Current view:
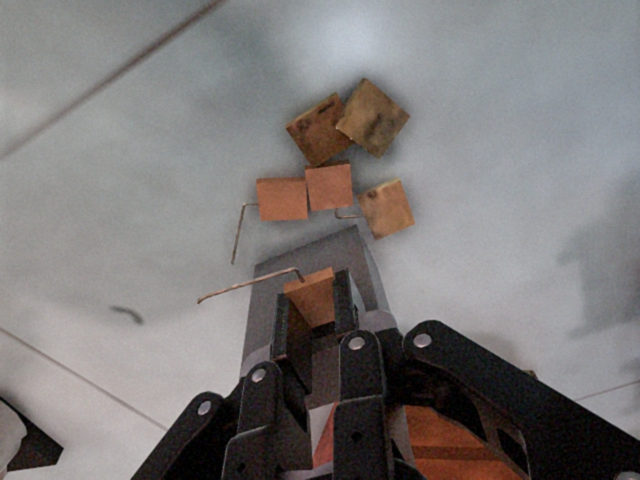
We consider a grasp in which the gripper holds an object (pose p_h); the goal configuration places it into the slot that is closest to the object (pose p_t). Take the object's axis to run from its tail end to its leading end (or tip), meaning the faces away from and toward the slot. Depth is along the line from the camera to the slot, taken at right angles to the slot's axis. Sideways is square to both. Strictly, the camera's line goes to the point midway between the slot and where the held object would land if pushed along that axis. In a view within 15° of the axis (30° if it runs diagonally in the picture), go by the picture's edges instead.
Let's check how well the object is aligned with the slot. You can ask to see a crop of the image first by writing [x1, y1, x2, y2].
[270, 240, 390, 360]
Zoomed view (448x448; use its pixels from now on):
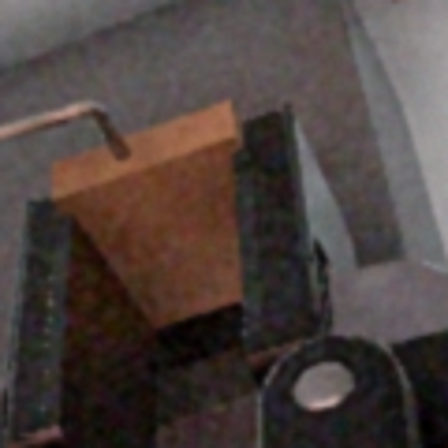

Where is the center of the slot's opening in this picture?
x=241, y=314

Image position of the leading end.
x=226, y=285

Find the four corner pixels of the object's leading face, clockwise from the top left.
x=143, y=294, x=308, y=239, x=315, y=276, x=145, y=331

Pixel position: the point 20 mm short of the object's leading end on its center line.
x=158, y=177

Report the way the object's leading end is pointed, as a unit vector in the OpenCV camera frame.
[0.38, 0.71, 0.59]

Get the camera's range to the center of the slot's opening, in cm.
16.2 cm

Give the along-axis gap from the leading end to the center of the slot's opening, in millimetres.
3.4

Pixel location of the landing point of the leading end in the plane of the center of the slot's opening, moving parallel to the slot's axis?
x=238, y=303

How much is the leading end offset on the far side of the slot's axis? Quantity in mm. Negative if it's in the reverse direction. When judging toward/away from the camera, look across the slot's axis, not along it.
1.8

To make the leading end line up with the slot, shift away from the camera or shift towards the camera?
towards

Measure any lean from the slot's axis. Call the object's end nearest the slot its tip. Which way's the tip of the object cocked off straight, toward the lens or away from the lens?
Away

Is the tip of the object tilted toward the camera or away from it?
away
